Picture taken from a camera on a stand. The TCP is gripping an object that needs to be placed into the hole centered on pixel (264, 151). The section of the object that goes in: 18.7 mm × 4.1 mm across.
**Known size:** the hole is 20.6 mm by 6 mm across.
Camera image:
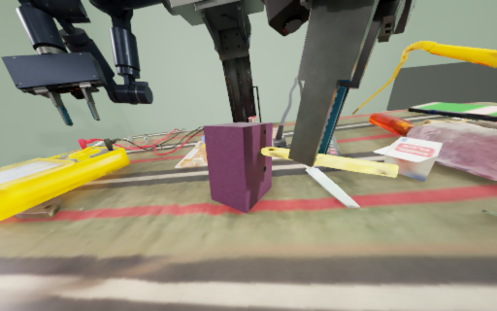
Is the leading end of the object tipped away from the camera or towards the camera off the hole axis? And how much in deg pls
7 degrees away

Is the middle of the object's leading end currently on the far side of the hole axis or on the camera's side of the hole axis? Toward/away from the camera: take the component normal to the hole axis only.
camera's side

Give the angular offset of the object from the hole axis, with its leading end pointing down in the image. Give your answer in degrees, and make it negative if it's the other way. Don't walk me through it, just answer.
-2
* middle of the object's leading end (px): [262, 149]
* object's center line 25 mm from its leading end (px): [288, 154]
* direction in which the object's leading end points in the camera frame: [-0.77, -0.16, 0.62]
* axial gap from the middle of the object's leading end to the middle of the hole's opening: 1.4 mm
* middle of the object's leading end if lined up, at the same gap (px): [266, 151]
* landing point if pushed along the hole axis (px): [261, 149]
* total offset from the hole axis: 7.7 mm
